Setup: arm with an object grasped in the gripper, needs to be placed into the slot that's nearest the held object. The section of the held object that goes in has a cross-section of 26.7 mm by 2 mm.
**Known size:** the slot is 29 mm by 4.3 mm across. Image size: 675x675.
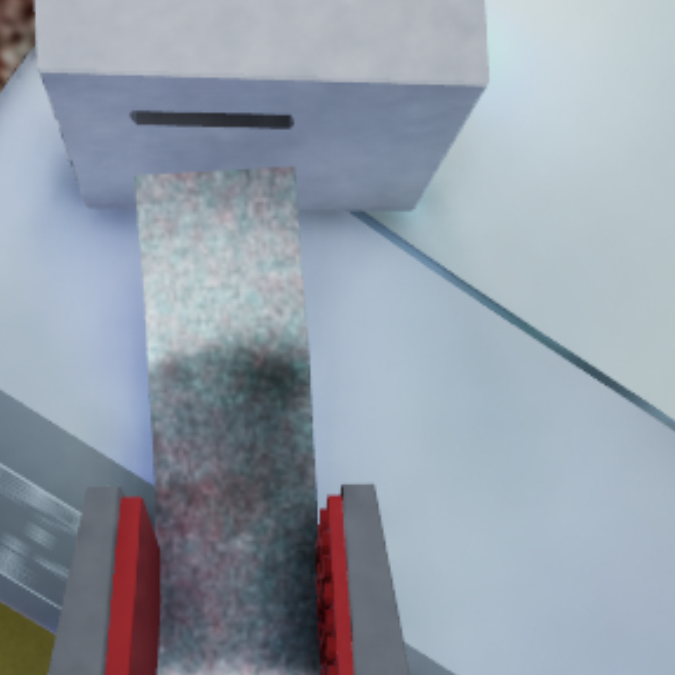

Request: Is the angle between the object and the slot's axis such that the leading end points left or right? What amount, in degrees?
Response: 0°

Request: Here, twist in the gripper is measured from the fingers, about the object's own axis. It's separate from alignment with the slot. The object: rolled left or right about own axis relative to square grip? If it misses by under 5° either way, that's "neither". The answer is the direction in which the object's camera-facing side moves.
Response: neither

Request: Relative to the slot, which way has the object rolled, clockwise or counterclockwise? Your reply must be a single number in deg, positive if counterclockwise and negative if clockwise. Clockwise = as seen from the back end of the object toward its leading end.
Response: 6

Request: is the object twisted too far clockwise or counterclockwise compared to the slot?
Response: counterclockwise

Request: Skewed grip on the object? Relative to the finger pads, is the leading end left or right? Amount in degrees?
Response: left, 2°

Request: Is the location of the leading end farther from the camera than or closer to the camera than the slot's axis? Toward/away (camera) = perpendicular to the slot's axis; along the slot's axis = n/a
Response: closer

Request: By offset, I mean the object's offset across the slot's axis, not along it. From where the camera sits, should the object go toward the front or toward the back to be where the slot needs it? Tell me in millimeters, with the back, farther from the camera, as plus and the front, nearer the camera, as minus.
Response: +9.2 mm
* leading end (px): (214, 170)
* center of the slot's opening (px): (213, 120)
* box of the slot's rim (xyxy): [129, 111, 293, 128]
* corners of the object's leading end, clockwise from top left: (136, 171), (291, 165), (291, 170), (138, 175)
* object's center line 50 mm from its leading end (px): (228, 474)
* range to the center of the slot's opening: 14.9 cm
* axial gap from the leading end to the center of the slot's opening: 14.1 mm
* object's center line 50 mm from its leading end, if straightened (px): (229, 474)
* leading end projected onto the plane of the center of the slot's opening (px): (210, 86)
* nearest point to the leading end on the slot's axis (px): (216, 198)
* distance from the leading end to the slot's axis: 9.2 mm
